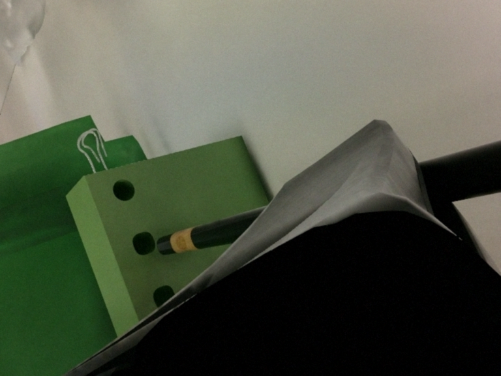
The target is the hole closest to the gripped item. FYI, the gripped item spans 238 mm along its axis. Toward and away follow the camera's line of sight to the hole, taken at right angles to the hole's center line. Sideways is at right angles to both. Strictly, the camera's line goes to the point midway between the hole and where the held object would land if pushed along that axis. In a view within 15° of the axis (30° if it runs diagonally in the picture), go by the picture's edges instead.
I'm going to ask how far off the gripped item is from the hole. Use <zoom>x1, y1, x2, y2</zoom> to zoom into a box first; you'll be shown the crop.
<zoom>110, 180, 220, 290</zoom>
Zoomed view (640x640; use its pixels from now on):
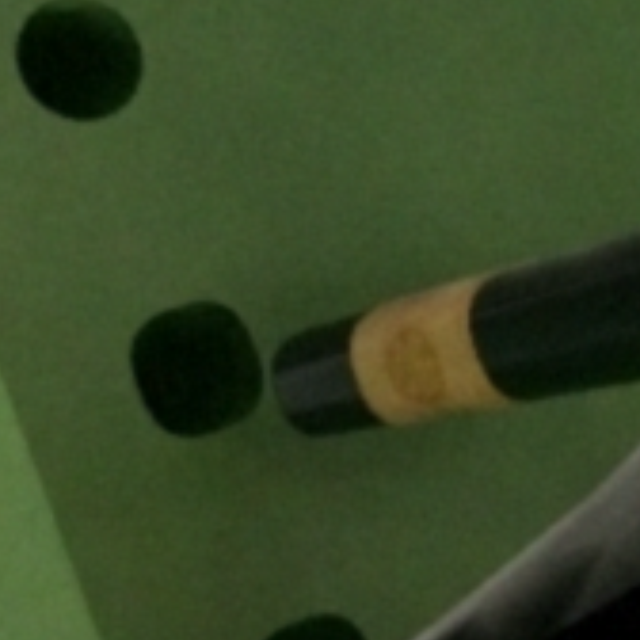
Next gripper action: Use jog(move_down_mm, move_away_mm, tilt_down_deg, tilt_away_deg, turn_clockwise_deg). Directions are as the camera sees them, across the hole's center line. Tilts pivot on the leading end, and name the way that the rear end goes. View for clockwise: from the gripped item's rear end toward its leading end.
jog(-4.2, -3.3, -3, 8, 0)
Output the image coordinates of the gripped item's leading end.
(322, 380)
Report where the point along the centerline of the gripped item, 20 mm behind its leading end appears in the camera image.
(426, 355)
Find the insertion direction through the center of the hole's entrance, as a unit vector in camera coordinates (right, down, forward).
[-0.52, 0.28, 0.81]
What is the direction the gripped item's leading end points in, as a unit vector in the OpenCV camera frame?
[-0.44, 0.17, 0.88]
